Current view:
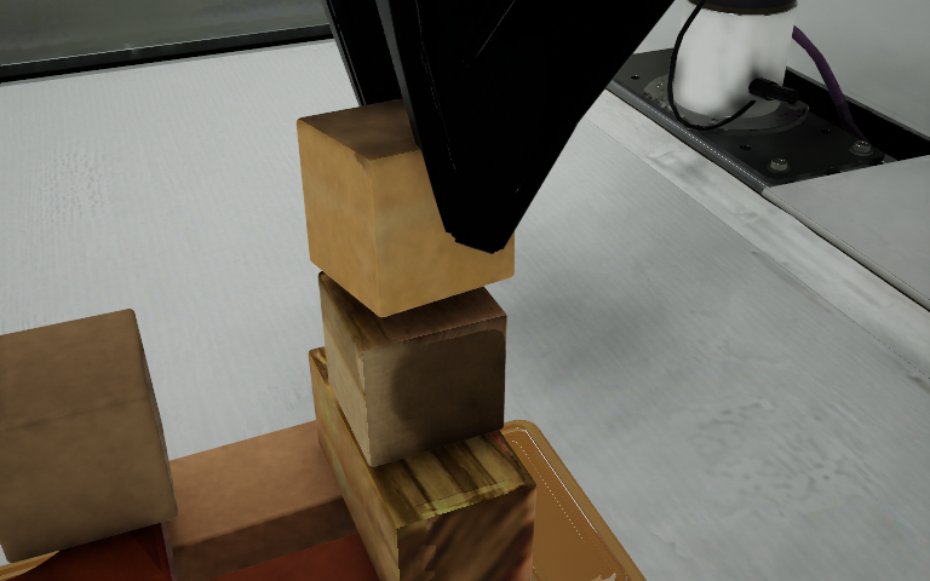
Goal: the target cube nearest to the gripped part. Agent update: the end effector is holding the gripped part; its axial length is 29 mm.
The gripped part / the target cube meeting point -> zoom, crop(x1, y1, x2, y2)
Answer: crop(270, 50, 600, 380)
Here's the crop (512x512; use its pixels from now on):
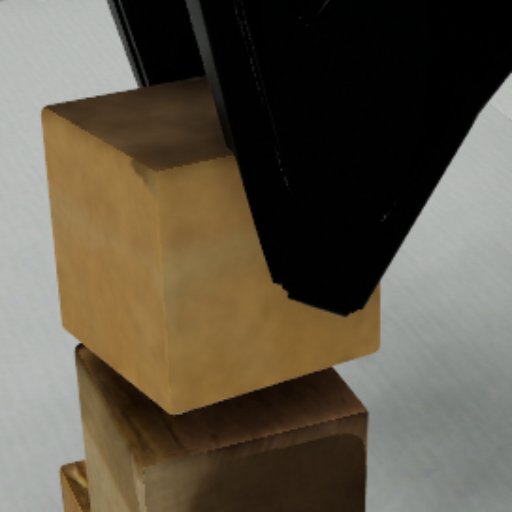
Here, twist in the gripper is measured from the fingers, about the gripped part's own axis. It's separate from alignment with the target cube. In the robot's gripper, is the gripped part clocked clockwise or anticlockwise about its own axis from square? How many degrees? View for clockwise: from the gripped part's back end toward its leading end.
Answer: Anticlockwise, 9 degrees
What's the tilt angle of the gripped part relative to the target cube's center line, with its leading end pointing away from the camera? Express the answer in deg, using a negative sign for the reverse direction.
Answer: -7
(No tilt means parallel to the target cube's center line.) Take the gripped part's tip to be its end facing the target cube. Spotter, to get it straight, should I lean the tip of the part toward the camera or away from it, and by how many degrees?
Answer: Away from the camera, 7°
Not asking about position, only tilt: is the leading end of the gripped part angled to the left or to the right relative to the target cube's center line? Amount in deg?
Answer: 0 degrees
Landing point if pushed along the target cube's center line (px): (219, 373)
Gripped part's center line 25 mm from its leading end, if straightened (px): (209, 155)
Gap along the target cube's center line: 4.7 mm
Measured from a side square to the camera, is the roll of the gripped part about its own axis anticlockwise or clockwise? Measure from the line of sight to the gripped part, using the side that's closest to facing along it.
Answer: Anticlockwise
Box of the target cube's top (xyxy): [70, 295, 373, 467]
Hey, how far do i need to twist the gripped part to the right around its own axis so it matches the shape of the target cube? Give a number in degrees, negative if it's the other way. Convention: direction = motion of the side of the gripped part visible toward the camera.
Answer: -10
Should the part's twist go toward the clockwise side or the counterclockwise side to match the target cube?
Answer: clockwise
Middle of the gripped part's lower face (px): (218, 341)
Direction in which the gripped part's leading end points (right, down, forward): [0.02, 0.89, 0.45]
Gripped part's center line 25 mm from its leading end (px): (208, 145)
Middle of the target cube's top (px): (216, 373)
